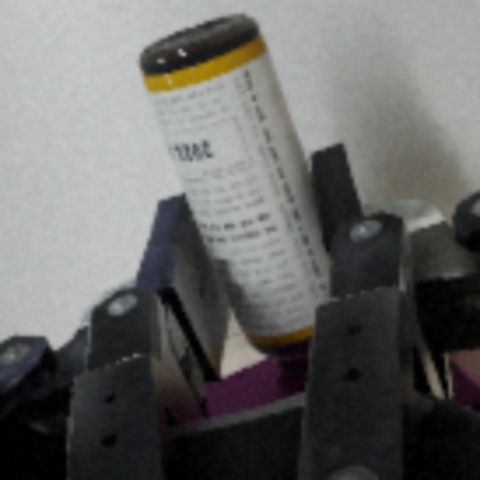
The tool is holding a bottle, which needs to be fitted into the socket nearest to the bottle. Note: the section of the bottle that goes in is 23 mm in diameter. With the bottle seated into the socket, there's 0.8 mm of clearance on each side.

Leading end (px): (315, 356)
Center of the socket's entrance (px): (331, 362)
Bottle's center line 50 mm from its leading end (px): (229, 133)
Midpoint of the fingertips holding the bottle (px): (269, 214)
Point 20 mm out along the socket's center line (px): (295, 279)
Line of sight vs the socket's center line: 68°
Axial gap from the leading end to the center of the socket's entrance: 5.3 mm
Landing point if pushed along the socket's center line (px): (325, 378)
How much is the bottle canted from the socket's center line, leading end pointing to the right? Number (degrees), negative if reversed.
-2
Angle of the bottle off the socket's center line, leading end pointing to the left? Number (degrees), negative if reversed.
2
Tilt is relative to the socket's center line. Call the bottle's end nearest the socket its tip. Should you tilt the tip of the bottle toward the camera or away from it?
toward
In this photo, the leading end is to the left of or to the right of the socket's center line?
Left
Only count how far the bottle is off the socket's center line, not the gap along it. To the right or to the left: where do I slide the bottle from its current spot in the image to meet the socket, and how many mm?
To the right, 2.6 mm
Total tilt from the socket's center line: 8°
